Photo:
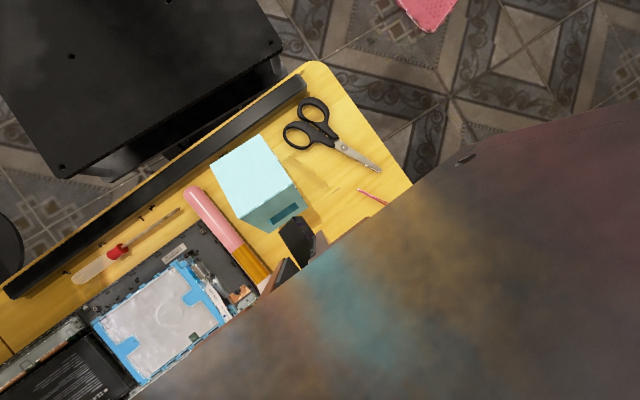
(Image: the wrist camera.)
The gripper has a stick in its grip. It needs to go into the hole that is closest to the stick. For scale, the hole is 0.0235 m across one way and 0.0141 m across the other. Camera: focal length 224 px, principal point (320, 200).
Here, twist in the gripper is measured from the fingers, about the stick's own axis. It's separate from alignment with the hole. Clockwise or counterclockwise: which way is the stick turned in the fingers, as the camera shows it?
counterclockwise
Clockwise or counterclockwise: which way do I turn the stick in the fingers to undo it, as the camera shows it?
clockwise
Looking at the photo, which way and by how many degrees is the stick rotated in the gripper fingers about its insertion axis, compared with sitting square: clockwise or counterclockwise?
counterclockwise, 24°
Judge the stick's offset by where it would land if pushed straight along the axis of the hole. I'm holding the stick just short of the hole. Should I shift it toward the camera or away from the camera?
I should shift it away from the camera.
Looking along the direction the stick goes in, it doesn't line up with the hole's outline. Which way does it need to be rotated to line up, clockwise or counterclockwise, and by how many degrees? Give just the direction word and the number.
clockwise 31
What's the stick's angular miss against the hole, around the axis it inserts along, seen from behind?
31 degrees counterclockwise
